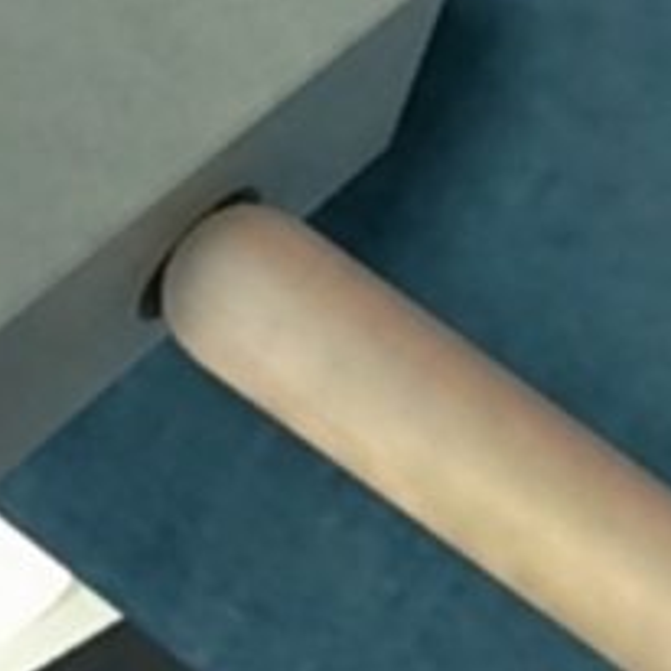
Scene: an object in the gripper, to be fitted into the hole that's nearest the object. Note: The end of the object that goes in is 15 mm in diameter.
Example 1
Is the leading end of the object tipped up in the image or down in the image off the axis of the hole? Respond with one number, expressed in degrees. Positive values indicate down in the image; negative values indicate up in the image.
5
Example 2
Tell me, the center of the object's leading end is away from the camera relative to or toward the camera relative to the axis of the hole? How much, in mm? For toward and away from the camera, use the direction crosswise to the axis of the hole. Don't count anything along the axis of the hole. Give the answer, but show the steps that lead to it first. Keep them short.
Leading end at (202, 257), hole at (200, 254)
Gap along the axis ≈ 1.4 mm
Pushed straight in, it lands at (188, 245)
Its miss has a component of 14.6 px toward the camera
Scale that way ≈ 3.23 px/mm
Offset = 14.6 / 3.23 = 4.5 mm
Answer: Toward, 4.5 mm
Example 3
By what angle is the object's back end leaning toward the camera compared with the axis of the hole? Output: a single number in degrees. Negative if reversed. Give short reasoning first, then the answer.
If it were straight, the object would be seen about 76° from end-on
It's seen about 62° from end-on
Its back end leans 76 - 62 = 14° toward the camera, so its leading end points away from the camera
Answer: 14
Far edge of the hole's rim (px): (218, 270)
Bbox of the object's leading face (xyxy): [147, 193, 253, 319]
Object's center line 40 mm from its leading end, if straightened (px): (570, 579)
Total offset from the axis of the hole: 4.5 mm
